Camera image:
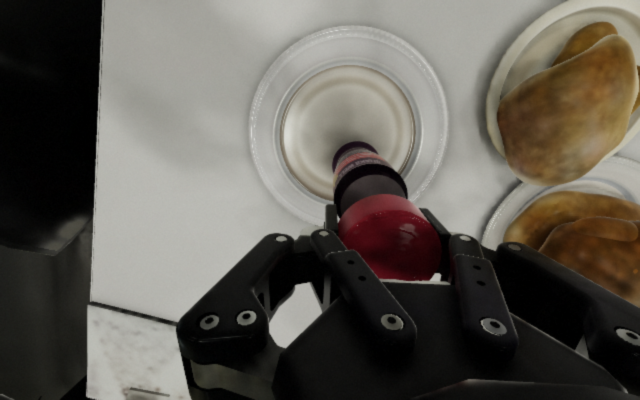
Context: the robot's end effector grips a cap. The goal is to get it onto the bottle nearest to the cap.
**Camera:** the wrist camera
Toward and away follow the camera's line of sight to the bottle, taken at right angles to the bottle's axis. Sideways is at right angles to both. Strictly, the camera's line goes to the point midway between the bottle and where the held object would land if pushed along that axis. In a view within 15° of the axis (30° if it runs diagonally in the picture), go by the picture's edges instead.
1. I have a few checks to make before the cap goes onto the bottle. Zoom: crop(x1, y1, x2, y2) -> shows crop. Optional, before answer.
crop(310, 150, 480, 320)
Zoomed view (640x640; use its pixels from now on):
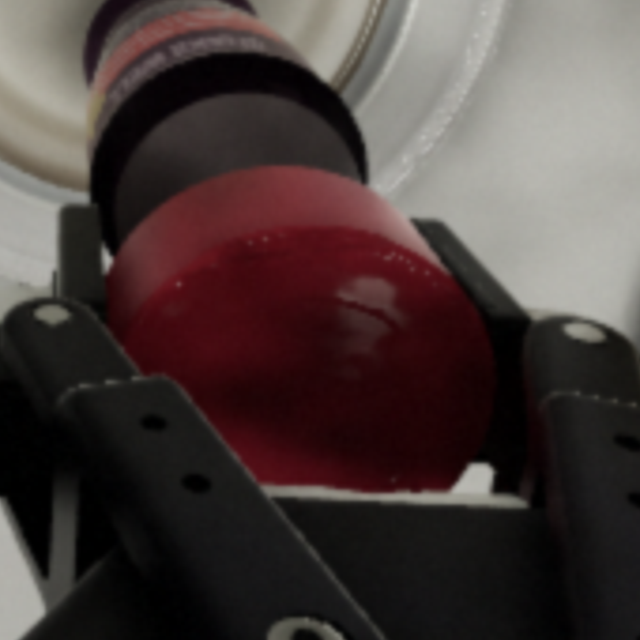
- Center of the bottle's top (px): (237,211)
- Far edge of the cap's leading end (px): (319,456)
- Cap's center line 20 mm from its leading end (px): (295,402)
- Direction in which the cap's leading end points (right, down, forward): [0.02, -0.37, 0.93]
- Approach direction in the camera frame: [0.02, -0.37, 0.93]
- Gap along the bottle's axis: 30.5 mm
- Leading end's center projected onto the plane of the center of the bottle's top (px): (232,238)
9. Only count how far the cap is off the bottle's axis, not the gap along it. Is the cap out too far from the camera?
Yes
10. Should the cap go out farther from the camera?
No
